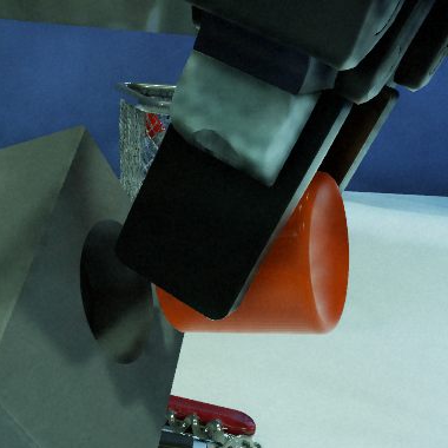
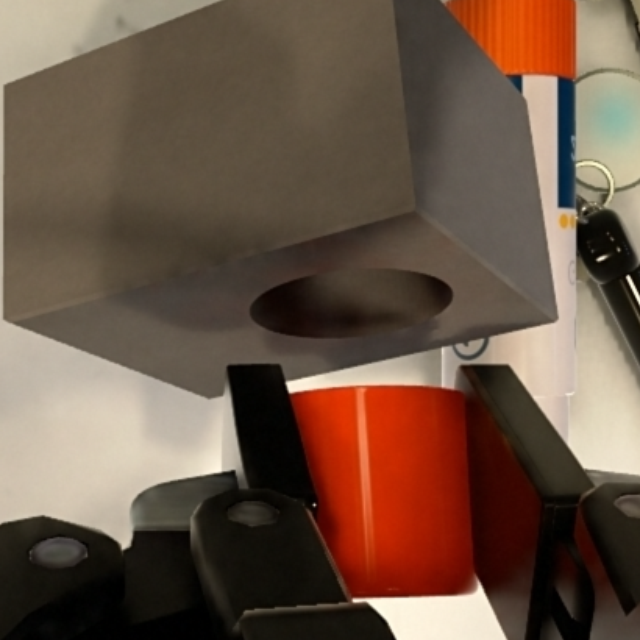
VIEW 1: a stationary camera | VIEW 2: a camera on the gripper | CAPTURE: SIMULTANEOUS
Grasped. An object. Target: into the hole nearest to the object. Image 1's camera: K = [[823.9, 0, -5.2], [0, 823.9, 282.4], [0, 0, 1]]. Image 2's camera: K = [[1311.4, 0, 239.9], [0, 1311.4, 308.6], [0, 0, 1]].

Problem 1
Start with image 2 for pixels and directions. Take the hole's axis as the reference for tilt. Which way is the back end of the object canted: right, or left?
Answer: It's canted left.
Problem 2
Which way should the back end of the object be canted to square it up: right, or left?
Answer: It should be canted right.
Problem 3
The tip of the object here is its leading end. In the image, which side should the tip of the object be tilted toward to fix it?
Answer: Left
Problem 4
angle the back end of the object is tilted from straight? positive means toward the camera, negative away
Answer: -7.2°
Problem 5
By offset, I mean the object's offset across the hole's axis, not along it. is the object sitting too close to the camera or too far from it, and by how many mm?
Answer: too close to the camera, 4.3 mm
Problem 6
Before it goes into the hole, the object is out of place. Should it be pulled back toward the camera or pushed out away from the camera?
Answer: Pushed out
